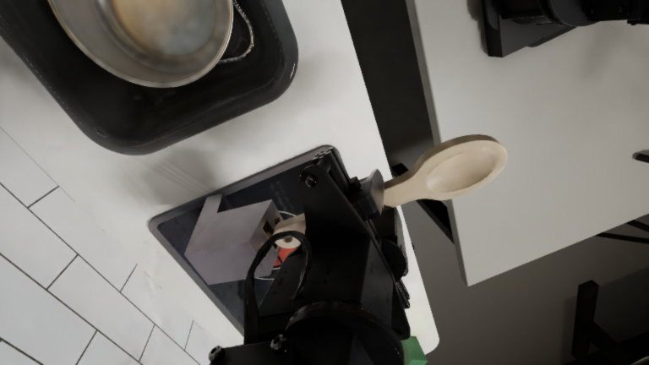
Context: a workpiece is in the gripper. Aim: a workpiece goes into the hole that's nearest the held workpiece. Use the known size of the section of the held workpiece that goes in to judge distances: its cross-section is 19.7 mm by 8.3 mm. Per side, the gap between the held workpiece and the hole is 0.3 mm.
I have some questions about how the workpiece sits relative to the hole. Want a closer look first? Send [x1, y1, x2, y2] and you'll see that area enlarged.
[230, 200, 330, 300]
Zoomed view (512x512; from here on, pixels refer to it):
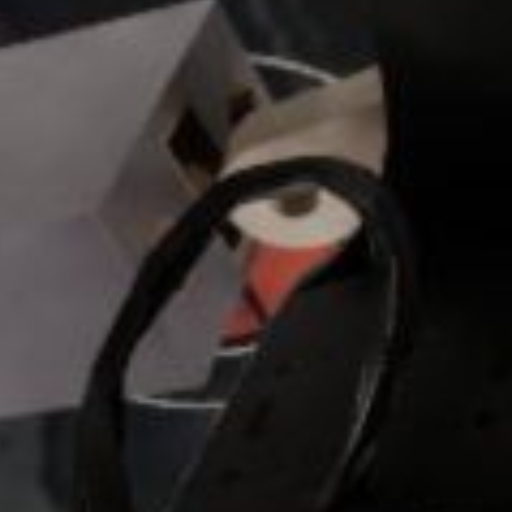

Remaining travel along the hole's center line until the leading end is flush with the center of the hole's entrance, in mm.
3.0 mm

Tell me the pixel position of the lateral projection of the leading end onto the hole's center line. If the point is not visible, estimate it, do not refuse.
(229, 175)

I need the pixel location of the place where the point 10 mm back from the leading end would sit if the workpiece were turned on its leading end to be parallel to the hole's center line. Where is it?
(297, 187)

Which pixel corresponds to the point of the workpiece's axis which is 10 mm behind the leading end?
(295, 175)

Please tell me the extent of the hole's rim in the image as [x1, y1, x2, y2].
[166, 102, 251, 255]

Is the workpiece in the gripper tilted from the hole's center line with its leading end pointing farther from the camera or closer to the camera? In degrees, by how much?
1° closer

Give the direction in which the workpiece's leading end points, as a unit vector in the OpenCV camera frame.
[-0.88, 0.38, 0.28]

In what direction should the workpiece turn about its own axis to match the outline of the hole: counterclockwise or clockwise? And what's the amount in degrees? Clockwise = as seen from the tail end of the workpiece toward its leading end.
4° clockwise

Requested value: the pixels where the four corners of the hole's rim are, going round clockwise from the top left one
(188, 102), (251, 210), (232, 255), (166, 144)

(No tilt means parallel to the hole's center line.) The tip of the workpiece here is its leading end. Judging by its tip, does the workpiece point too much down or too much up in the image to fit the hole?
down

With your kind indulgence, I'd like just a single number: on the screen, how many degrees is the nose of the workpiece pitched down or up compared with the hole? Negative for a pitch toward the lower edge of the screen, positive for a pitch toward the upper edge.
-9°

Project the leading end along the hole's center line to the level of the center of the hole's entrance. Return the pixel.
(215, 203)

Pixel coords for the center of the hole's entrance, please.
(210, 178)

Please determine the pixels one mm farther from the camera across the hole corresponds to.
3.8
